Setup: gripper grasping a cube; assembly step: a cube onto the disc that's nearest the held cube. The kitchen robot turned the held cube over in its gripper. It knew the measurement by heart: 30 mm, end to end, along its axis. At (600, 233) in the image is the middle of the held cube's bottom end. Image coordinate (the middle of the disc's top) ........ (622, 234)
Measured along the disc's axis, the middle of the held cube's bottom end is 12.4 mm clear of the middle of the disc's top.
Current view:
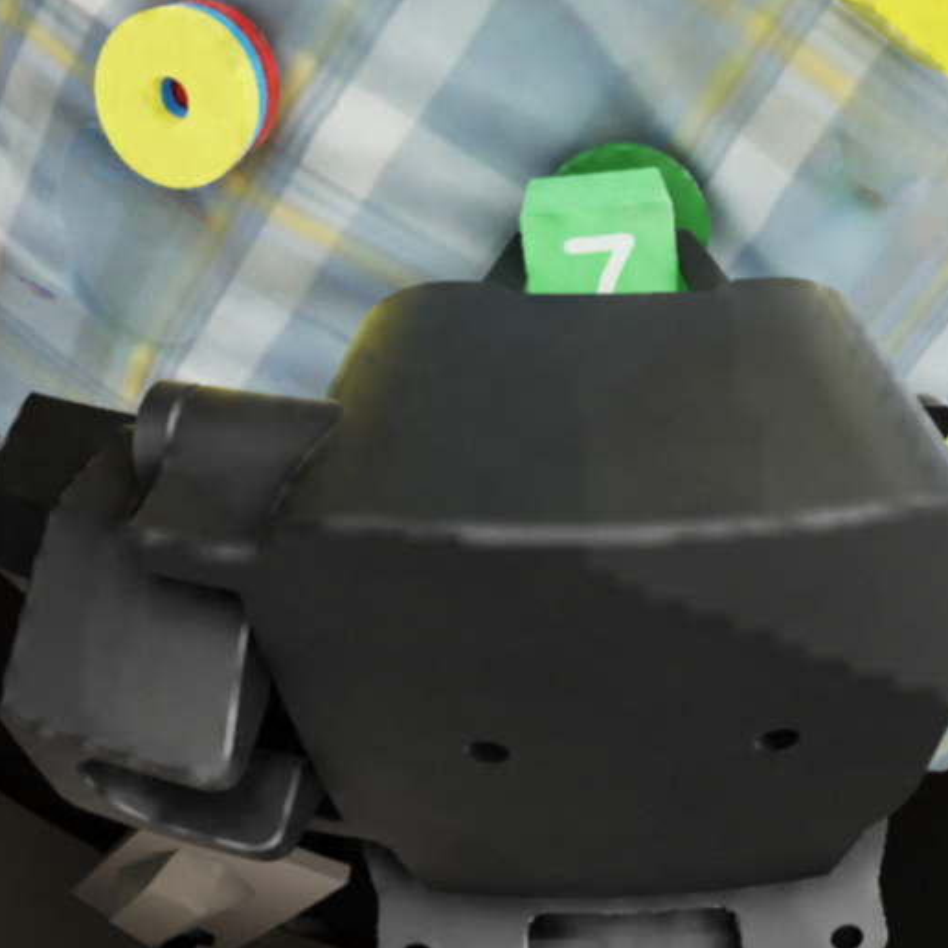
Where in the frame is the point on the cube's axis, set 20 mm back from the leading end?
(602, 263)

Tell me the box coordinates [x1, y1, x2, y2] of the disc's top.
[535, 151, 709, 311]

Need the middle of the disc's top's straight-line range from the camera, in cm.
20.6 cm

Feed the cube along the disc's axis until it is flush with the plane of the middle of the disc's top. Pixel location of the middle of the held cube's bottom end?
(599, 214)

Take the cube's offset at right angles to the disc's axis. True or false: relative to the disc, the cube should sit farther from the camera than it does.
True

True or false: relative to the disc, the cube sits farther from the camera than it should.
False

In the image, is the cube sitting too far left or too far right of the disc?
Left

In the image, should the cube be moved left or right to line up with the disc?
Right

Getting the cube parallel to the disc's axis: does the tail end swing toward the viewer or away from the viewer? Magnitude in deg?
5° away

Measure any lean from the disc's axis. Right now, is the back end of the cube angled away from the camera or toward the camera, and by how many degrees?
Toward the camera, 5 degrees

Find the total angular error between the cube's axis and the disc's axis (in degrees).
5
